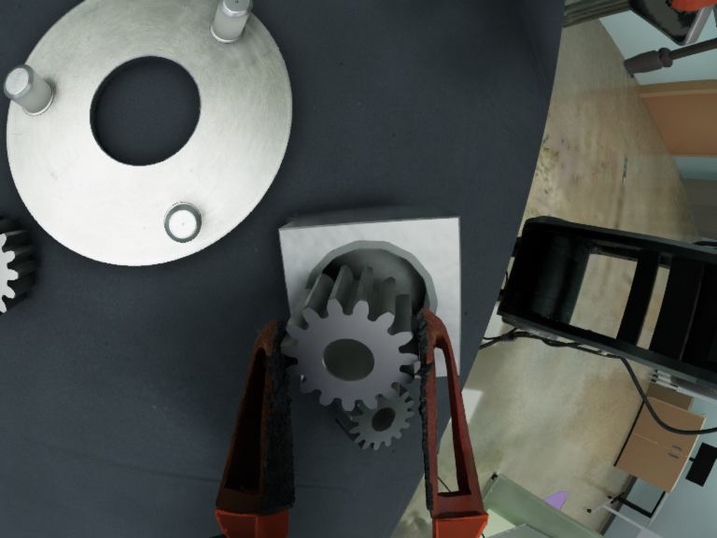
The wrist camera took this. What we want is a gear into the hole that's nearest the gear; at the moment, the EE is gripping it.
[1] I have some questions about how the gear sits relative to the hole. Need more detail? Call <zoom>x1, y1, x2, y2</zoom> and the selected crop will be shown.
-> <zoom>260, 180, 480, 400</zoom>
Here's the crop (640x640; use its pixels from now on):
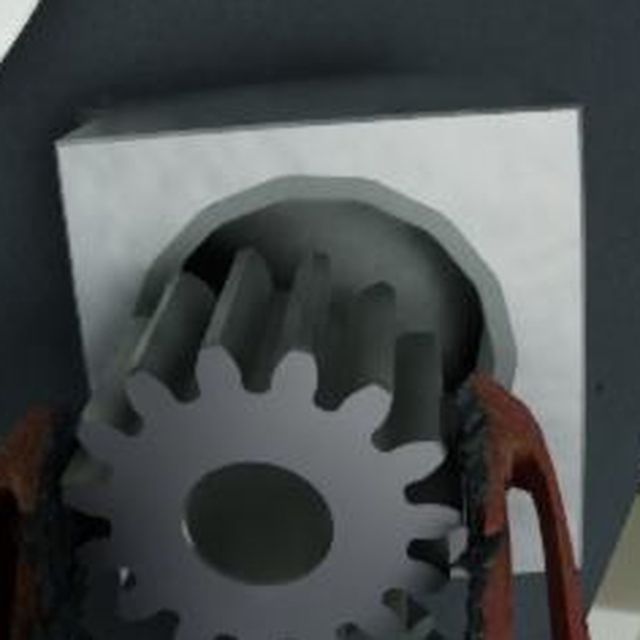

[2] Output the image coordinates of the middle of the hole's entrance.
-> (320, 368)

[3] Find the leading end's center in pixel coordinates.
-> (282, 407)

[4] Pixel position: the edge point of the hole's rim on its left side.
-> (149, 338)

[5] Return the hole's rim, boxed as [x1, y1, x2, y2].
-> [148, 197, 493, 520]

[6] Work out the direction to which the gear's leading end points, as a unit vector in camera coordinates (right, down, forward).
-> [0.10, -0.36, 0.93]

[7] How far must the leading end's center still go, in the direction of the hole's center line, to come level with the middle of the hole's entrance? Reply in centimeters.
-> 0.42 cm

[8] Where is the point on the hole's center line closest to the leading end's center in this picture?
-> (318, 381)

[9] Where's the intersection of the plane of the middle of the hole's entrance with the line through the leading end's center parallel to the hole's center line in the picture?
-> (284, 394)

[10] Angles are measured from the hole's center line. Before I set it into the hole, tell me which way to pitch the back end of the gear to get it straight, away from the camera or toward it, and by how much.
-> Toward the camera by 7°

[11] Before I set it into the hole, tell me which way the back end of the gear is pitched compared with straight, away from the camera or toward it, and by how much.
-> Away from the camera by 7°

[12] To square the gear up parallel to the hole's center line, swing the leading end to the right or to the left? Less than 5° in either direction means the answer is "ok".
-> ok

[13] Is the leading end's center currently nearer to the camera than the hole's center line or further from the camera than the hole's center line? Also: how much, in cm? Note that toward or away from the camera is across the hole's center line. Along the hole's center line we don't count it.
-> 0.43 cm further

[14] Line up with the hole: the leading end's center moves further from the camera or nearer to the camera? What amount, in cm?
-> 0.43 cm nearer

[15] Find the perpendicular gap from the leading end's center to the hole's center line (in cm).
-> 0.58
